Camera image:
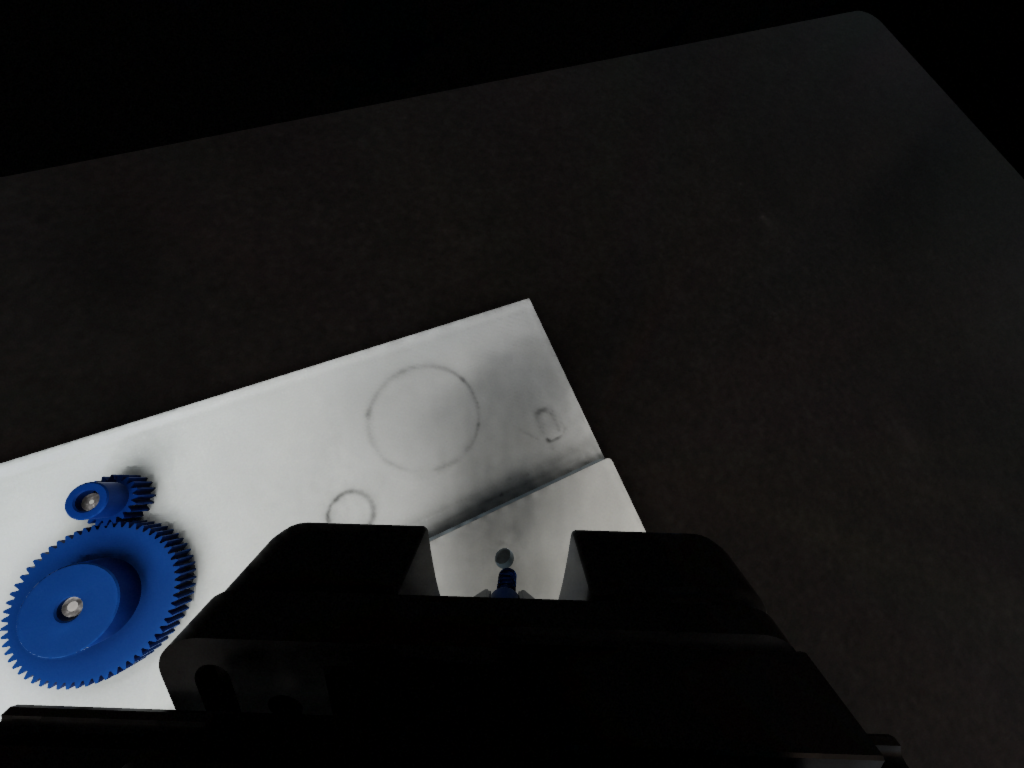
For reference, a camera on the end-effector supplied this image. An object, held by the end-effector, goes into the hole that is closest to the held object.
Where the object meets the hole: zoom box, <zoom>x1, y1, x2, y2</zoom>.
<zoom>460, 510, 560, 610</zoom>
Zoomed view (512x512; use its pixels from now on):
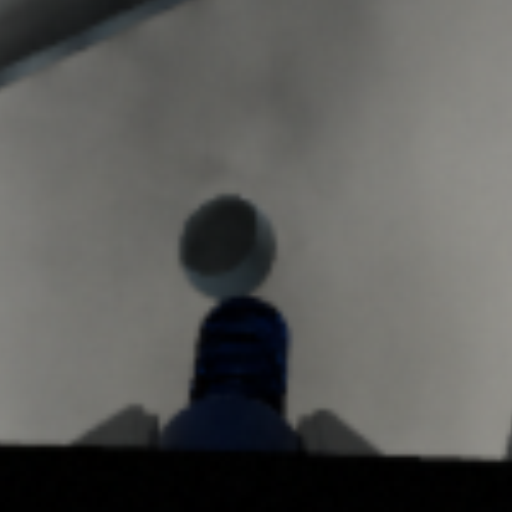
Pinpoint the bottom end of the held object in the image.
(244, 336)
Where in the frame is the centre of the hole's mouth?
(228, 247)
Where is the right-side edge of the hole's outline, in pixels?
(275, 246)
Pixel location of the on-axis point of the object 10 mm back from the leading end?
(236, 410)
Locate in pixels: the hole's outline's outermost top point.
(228, 195)
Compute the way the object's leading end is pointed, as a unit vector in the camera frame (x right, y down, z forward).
[0.05, -0.07, 1.00]
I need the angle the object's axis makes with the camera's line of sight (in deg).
32.7
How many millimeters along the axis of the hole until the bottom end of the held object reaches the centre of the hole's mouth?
Unclear from nearly end-on: about 12 to 32 mm. A side view would settle it.
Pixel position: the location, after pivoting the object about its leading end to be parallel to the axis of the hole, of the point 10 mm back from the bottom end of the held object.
(262, 366)
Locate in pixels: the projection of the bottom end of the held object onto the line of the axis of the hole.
(252, 281)
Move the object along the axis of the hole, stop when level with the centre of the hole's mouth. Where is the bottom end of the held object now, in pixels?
(220, 297)
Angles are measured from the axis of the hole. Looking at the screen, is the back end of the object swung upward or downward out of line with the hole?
downward
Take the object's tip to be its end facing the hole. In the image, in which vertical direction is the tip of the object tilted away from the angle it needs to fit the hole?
Up
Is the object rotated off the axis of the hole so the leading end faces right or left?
Right
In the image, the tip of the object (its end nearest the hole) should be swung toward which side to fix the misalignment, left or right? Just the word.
left
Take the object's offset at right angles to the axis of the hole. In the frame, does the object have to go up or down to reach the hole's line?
It has to go up in the frame.
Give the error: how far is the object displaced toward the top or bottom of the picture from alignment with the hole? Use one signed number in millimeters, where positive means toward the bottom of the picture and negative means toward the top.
+4.4 mm
